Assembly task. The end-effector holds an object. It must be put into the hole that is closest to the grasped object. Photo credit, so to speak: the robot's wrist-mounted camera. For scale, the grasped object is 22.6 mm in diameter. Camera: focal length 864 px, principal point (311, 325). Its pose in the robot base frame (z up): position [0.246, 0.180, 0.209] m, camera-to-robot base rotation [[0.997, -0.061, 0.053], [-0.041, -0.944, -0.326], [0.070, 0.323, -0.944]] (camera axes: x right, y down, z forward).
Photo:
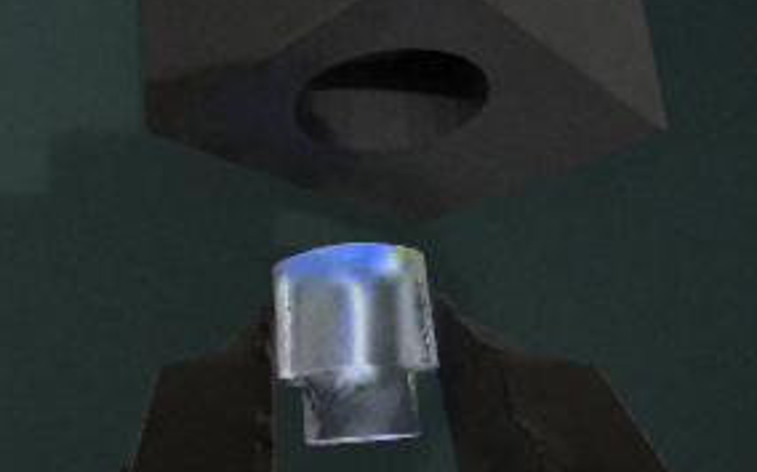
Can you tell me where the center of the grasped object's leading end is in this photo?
(347, 258)
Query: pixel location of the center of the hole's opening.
(390, 105)
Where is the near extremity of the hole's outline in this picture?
(388, 49)
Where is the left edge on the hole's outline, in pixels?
(293, 116)
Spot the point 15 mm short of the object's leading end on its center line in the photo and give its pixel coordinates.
(356, 360)
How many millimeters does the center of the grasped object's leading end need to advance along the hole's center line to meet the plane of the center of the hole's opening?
19 mm
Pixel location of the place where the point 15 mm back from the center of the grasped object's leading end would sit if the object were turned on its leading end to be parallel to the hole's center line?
(356, 359)
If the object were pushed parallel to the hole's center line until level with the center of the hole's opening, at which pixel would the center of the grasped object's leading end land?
(337, 137)
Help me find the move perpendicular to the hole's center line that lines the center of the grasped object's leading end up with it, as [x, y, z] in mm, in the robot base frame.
[7.1, 5.1, 7.4]
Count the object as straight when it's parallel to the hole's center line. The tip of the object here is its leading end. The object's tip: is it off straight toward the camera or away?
Toward, by 5°.
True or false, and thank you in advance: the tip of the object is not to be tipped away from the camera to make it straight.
False
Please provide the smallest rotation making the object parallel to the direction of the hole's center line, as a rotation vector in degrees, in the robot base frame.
[-5, 0, 0]
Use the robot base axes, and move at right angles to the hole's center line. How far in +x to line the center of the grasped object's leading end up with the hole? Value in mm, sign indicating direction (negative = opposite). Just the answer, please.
7
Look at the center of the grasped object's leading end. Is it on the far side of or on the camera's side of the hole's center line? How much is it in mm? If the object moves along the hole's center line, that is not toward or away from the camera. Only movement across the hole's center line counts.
8 mm to the far side
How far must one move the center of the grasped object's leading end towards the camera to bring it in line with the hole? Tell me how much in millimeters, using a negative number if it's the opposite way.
8
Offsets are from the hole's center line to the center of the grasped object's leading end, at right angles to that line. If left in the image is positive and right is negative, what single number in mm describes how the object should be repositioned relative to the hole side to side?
-8 mm
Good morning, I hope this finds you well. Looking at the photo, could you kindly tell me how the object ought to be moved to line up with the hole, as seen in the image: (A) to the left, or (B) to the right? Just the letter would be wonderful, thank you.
B
